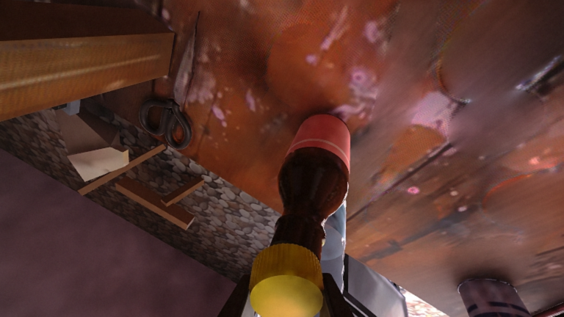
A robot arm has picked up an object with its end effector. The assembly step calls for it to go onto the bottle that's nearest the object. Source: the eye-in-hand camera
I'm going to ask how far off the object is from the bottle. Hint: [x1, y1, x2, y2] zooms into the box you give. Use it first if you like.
[230, 197, 350, 317]
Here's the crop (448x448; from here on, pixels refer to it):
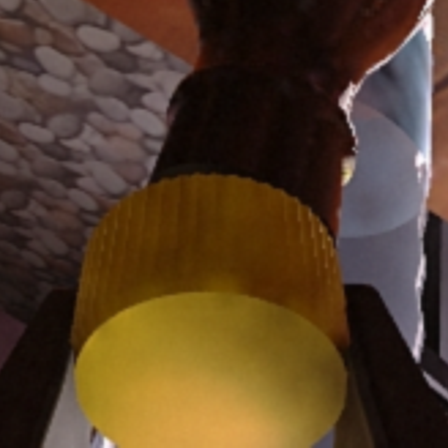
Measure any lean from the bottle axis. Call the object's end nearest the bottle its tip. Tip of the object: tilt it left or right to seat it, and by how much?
Right by 13°
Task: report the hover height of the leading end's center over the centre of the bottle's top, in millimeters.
5.3
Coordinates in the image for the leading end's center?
(211, 270)
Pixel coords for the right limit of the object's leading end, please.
(335, 288)
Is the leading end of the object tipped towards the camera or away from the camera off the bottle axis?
Away
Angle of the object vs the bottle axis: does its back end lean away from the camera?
No
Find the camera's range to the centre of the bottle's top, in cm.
10.5 cm
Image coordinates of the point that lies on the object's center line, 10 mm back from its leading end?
(210, 350)
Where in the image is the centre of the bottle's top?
(236, 227)
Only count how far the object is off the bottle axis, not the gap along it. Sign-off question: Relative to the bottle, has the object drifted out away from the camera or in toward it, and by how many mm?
Out away from the camera, 1.6 mm
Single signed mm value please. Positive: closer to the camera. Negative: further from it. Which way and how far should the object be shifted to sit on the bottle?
1.6
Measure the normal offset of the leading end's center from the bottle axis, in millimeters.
2.4
